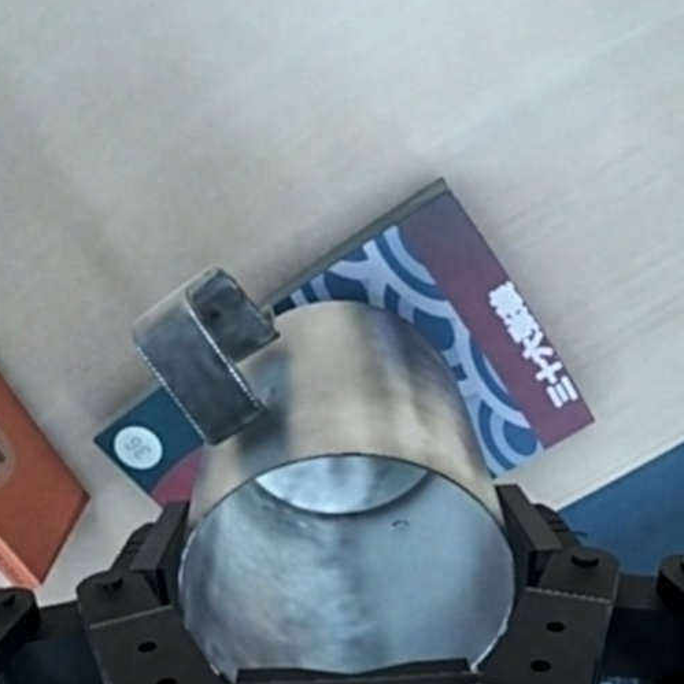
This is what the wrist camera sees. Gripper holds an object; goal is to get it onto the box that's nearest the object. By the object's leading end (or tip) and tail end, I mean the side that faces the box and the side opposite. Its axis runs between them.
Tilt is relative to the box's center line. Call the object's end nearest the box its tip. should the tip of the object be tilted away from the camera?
no
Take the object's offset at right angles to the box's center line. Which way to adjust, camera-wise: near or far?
Far.
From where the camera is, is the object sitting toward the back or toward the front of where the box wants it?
front
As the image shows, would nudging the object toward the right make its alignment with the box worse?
No
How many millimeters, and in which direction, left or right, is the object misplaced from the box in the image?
1.0 mm, left
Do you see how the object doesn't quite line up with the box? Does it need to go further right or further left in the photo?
It needs to go further right.
